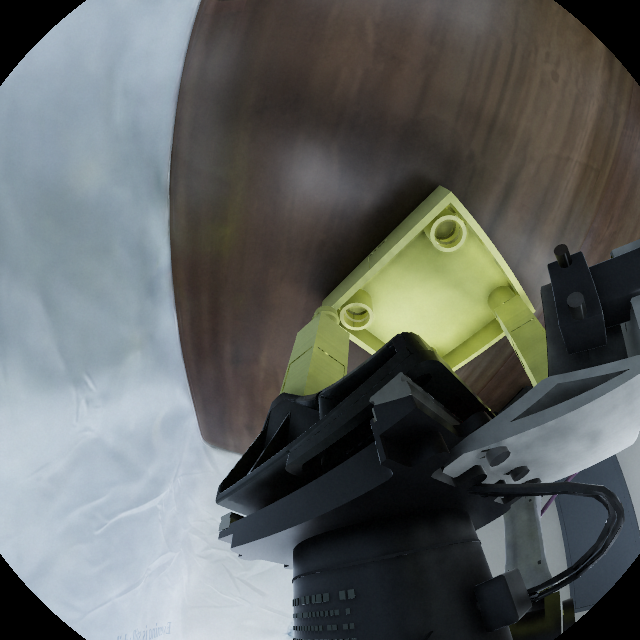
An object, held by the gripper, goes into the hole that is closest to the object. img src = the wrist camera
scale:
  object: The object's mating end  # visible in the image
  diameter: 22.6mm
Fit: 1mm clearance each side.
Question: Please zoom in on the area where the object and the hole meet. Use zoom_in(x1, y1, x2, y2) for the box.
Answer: zoom_in(240, 260, 390, 410)
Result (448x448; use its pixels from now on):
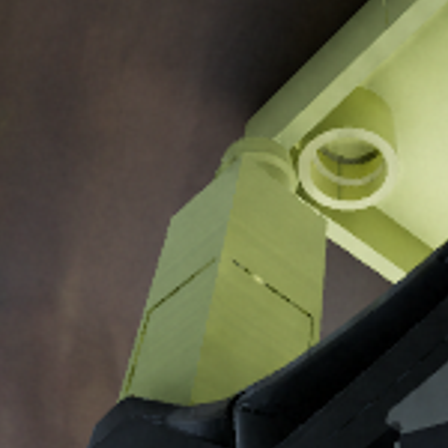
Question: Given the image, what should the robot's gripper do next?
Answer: Shift the object 27.3 mm right and 11.3 mm away from the camera. Then guide it straight in.
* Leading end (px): (258, 164)
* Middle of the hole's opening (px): (348, 170)
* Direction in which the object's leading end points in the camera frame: [0.13, -0.59, 0.80]
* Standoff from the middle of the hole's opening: 15.6 mm
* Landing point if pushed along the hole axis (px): (262, 134)
